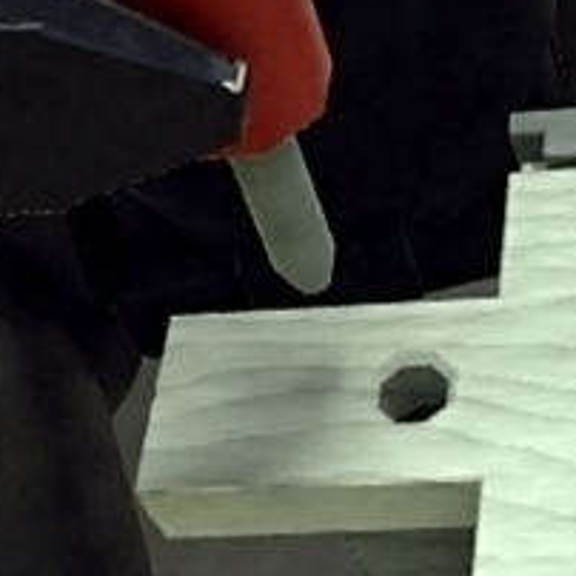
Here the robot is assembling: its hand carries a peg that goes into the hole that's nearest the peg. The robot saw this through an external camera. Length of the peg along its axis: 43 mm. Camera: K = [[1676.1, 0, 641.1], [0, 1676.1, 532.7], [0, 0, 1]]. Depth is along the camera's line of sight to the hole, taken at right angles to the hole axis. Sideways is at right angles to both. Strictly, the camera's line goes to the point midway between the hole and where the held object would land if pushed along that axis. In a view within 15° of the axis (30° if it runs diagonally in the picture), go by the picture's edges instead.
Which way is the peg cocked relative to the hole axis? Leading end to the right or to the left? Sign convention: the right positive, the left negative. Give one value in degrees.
-2

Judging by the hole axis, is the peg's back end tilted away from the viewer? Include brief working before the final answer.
If it were straight, the peg would be seen about 43° from end-on
It's seen about 46° from end-on
Its back end leans 46 - 43 = 3° away from the viewer, so its leading end points toward the viewer
=> yes

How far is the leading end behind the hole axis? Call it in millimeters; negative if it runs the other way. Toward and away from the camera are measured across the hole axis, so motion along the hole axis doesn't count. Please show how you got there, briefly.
Leading end at (314, 283), hole at (411, 388)
Gap along the axis ≈ 10.7 mm
Pushed straight in, it lands at (345, 350)
Its miss has a component of 60.8 px away from the viewer
Scale that way ≈ 7.74 px/mm
Offset = 60.8 / 7.74 = 7.9 mm
=> +7.9

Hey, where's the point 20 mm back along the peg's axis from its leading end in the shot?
(253, 124)

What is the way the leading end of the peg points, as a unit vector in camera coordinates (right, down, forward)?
[0.11, 0.56, 0.82]

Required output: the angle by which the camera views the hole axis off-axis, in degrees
39

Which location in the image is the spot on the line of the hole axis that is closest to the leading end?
(384, 322)

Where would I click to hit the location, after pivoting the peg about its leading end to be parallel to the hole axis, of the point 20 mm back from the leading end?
(247, 135)
